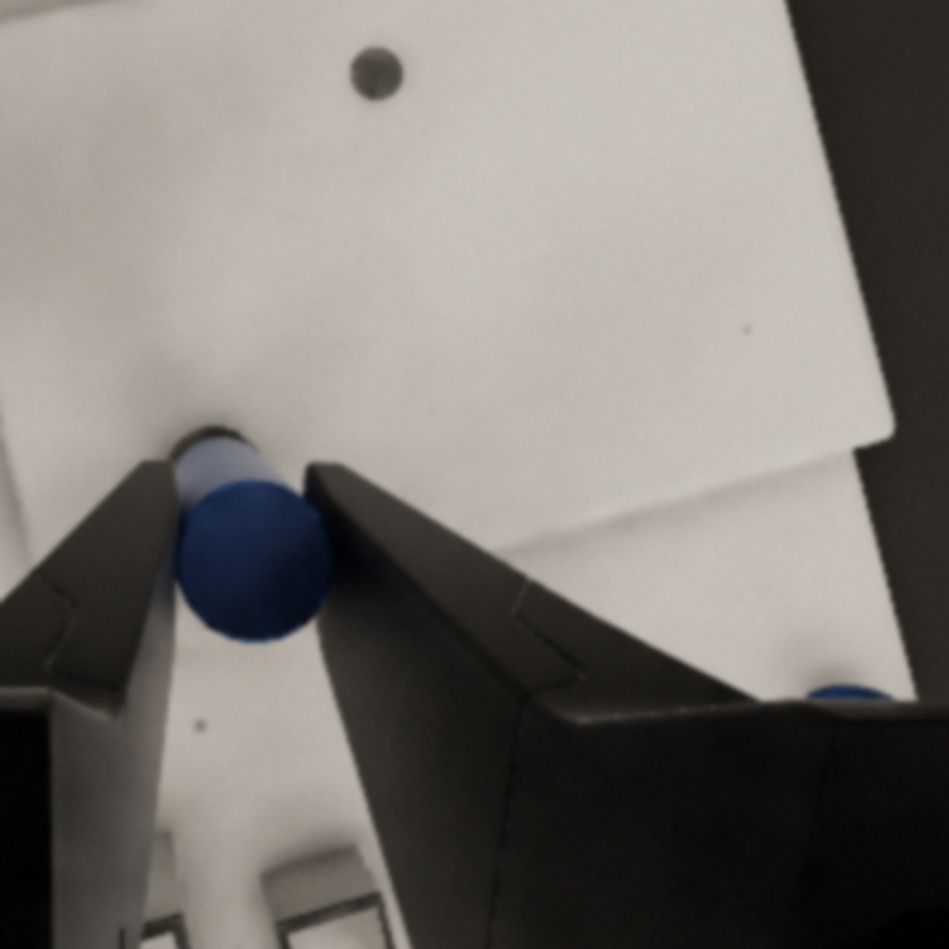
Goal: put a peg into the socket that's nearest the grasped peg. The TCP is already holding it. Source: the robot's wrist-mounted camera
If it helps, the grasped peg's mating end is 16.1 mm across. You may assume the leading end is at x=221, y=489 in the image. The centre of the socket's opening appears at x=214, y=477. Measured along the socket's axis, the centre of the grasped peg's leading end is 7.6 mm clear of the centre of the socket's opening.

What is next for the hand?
Swing the peg's rear end 5 degrees right and 5 degrees down in the image, pivoting on its leading end. Then guide it straight in.
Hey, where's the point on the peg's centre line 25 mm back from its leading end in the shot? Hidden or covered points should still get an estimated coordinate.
x=234, y=516
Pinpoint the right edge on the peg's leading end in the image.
x=272, y=489
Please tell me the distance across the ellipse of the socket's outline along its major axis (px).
103
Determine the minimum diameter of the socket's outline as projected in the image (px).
100
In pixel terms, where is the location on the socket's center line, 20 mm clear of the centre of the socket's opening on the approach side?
x=234, y=508
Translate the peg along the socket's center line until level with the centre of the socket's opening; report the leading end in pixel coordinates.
x=214, y=478
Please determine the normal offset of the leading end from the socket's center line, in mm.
0
